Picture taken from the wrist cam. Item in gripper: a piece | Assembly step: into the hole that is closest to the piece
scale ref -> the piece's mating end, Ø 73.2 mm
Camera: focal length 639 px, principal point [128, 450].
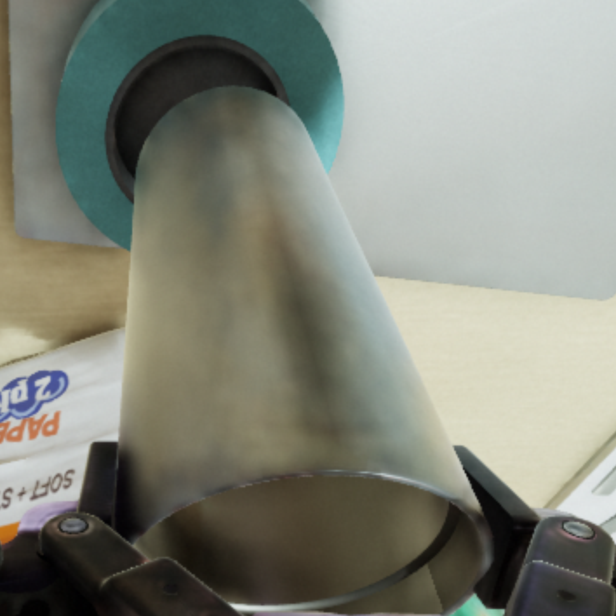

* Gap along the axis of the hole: 29.5 mm

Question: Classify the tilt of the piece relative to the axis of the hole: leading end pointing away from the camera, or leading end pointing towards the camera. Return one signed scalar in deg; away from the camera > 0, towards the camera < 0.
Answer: 0

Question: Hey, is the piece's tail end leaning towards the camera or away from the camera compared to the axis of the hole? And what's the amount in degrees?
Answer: 0°

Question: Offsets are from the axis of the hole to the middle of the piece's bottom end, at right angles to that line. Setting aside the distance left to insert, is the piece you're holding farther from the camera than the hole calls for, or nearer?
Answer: Farther

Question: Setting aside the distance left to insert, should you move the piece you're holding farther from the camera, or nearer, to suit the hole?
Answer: Nearer
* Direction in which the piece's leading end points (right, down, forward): [0.02, -0.75, 0.66]
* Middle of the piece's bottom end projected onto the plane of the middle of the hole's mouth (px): [218, 148]
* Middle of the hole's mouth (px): [197, 141]
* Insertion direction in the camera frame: [0.02, -0.75, 0.66]
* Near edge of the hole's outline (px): [183, 47]
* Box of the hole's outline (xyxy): [112, 45, 283, 219]
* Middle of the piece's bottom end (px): [223, 179]
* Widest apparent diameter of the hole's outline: 179 px
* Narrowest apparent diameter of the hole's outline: 166 px
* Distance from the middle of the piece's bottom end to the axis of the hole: 9.9 mm
